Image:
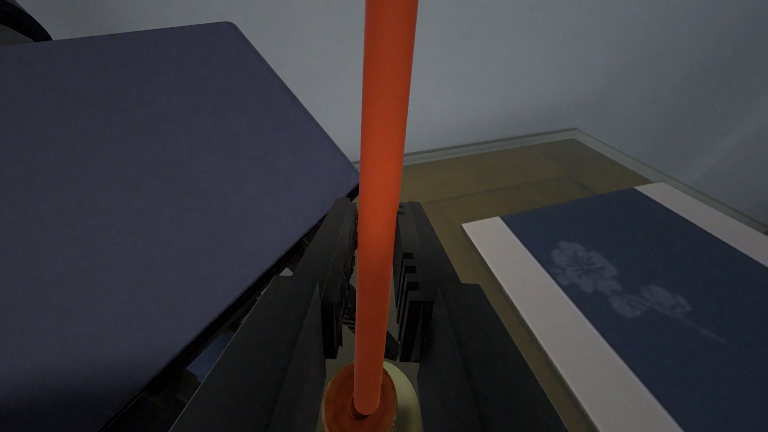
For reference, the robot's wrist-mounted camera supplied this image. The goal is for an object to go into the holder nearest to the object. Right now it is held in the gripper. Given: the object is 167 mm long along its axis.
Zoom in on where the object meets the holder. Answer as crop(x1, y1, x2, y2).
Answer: crop(270, 272, 430, 432)
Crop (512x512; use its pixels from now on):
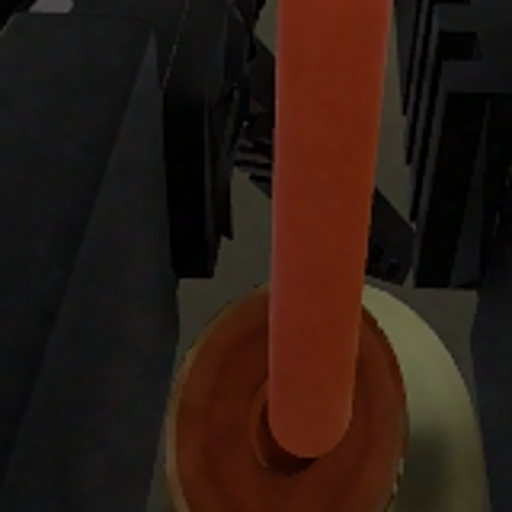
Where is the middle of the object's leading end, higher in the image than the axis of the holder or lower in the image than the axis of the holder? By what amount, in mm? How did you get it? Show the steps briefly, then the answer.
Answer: Leading end at (309, 411), holder at (286, 415)
Gap along the axis ≈ 5.0 mm
Pushed straight in, it lands at (312, 416)
Its miss has a component of 1.7 px toward the bottom of the picture
Scale that way ≈ 8.88 px/mm
Offset = 1.7 / 8.88 = 0.2 mm
So: 0.2 mm lower
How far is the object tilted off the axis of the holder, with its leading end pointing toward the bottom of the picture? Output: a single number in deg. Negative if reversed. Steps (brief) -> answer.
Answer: Leading end at (309, 411)
50 mm back along its center line: (325, 152)
If it were straight, that would be at (259, 331)
The difference has a component of 188.3 px toward the top of the picture
At about 10.9 px/mm, that's 188.3 / 10.9 = 17.3 mm
Its back end leans asin(17.3 / 50) = 20° that way, so its leading end points toward the bottom of the picture
So: 20
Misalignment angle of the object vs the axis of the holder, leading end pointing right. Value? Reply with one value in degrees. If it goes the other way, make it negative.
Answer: -6
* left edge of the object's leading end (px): (267, 409)
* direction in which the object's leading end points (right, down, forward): [-0.07, 0.91, 0.41]
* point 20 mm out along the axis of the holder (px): (267, 392)
